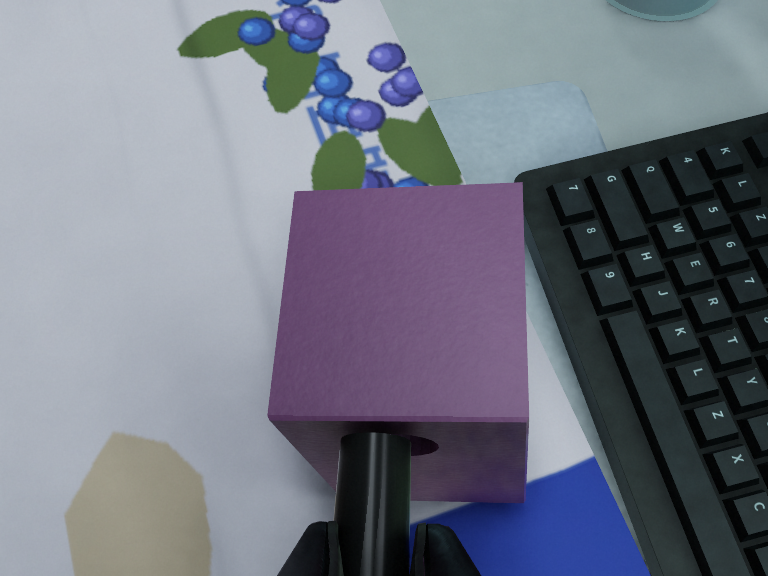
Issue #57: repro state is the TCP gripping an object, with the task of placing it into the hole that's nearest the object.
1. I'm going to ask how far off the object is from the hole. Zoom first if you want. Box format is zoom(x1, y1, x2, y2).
zoom(260, 276, 560, 576)
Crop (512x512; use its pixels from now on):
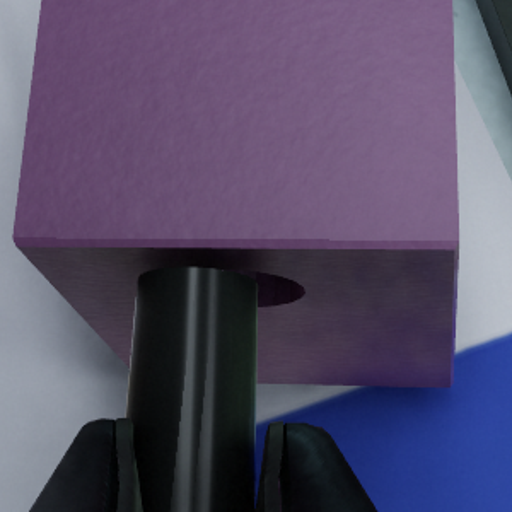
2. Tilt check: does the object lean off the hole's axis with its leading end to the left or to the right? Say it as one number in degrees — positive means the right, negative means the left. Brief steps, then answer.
Leading end at x=197, y=281
10 mm back along its center line: x=190, y=420
If it were straight, that would be at x=189, y=419
The difference has a component of 0.9 px to the right
At about 14.0 px/mm, that's 0.9 / 14.0 = 0.1 mm
Its tail end leans asin(0.1 / 10) = 1° that way, so its leading end points to the left
Final answer: -1
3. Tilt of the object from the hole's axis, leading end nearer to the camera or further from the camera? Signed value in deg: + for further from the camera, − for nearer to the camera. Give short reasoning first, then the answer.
Leading end at x=197, y=281
10 mm back along its center line: x=190, y=420
If it were straight, that would be at x=189, y=419
The difference has a component of 0.8 px further from the camera
At about 2.48 px/mm, that's 0.8 / 2.48 = 0.3 mm
Its tail end leans asin(0.3 / 10) = 2° that way, so its leading end points nearer to the camera
Final answer: -2
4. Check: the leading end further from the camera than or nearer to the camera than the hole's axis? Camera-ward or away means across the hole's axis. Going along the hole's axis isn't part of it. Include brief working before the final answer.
Leading end at x=197, y=281, hole at x=234, y=289
Gap along the axis ≈ 1.1 mm
Pushed straight in, it lands at x=198, y=267
Its miss has a component of 20.0 px nearer to the camera
Scale that way ≈ 3.53 px/mm
Offset = 20.0 / 3.53 = 5.7 mm
Final answer: Nearer
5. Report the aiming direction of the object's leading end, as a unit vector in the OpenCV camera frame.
[0.05, -0.91, 0.41]
